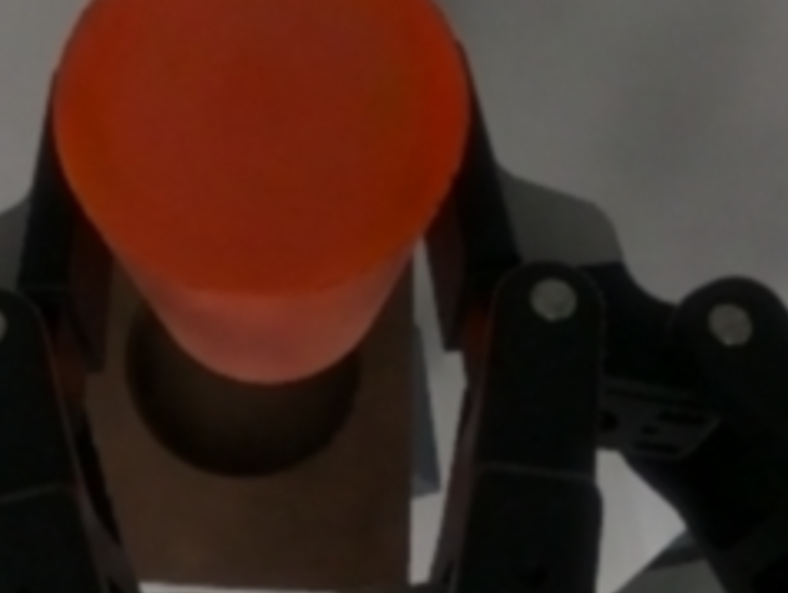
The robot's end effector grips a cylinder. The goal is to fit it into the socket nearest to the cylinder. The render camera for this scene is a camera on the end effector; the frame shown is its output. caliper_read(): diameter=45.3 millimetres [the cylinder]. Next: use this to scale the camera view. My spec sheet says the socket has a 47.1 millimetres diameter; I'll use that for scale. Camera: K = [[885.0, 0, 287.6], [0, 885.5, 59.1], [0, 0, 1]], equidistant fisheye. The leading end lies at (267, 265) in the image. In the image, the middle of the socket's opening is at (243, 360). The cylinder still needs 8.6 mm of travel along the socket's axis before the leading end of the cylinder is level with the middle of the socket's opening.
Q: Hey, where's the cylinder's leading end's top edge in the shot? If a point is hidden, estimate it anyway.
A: (268, 155)
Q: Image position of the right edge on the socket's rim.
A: (363, 360)
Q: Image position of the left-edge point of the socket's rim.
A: (124, 357)
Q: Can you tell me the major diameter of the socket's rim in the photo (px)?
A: 238 px
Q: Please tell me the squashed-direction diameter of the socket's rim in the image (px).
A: 232 px
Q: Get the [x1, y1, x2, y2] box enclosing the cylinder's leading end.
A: [150, 155, 385, 383]
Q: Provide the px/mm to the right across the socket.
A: 5.1
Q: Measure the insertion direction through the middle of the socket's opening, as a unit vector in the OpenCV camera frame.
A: [0.00, 0.40, 0.92]
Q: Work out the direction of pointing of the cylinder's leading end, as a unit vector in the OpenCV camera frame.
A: [-0.01, 0.45, 0.89]
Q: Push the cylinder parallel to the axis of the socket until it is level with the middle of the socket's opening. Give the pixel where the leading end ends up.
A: (268, 273)
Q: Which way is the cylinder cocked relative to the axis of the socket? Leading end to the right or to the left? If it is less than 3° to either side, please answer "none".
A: none
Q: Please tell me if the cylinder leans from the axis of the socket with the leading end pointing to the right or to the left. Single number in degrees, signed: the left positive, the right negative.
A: 0.8
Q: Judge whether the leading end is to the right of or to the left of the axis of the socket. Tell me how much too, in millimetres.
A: right, 5 mm
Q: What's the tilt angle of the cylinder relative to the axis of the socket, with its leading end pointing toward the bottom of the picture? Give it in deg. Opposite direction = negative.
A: 3.2
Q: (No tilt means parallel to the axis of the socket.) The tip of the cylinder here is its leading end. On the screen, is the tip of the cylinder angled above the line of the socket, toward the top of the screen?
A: No
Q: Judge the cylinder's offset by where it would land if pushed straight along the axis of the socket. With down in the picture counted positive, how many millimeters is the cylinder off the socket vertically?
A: -18 mm
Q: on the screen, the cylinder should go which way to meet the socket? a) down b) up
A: a
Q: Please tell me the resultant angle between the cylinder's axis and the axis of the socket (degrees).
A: 3.3°
